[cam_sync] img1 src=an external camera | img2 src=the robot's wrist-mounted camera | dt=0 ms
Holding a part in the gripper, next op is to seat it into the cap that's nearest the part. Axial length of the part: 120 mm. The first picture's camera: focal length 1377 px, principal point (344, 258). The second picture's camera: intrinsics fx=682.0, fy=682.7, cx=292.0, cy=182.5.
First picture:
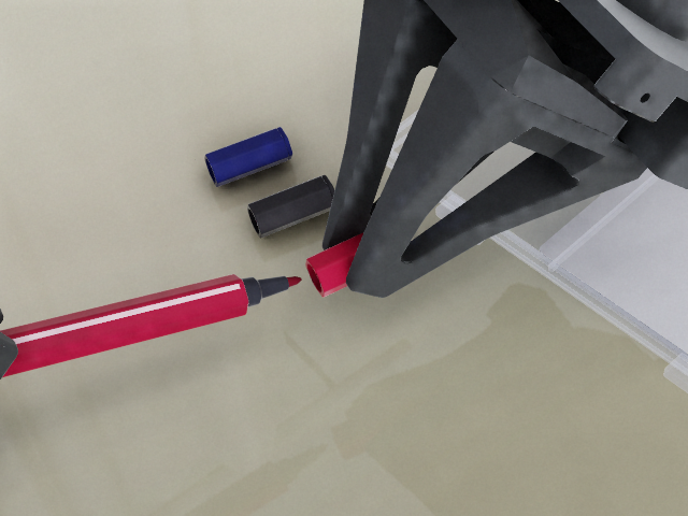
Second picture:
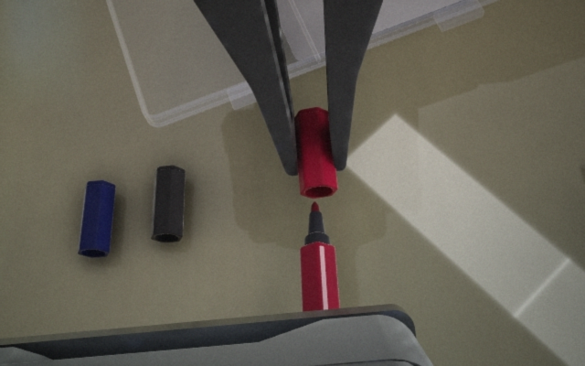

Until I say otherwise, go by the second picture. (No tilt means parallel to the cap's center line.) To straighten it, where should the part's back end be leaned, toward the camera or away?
It should be leaned away from the camera.
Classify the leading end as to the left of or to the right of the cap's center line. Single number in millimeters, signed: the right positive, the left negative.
-1.5
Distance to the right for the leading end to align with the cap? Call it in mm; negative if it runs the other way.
1.5
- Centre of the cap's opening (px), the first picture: (314, 278)
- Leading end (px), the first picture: (301, 278)
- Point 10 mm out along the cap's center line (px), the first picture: (280, 294)
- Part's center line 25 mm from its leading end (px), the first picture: (213, 300)
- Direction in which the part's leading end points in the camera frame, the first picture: [0.88, -0.22, 0.41]
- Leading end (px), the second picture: (314, 201)
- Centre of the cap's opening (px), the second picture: (318, 192)
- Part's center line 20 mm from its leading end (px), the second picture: (318, 259)
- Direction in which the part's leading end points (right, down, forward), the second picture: [-0.03, -0.79, 0.62]
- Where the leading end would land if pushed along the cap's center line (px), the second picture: (313, 192)
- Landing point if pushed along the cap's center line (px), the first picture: (311, 274)
